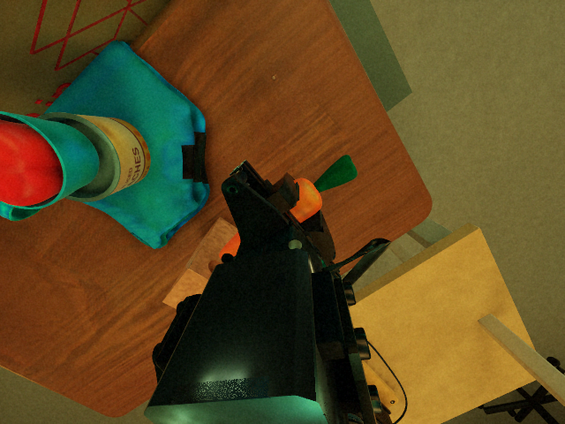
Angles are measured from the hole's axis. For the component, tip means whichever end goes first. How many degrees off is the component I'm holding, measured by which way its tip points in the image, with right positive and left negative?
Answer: -14.0°

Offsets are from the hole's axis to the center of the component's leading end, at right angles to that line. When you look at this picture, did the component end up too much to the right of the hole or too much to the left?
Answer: left

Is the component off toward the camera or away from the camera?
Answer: away from the camera

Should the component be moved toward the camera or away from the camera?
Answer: toward the camera
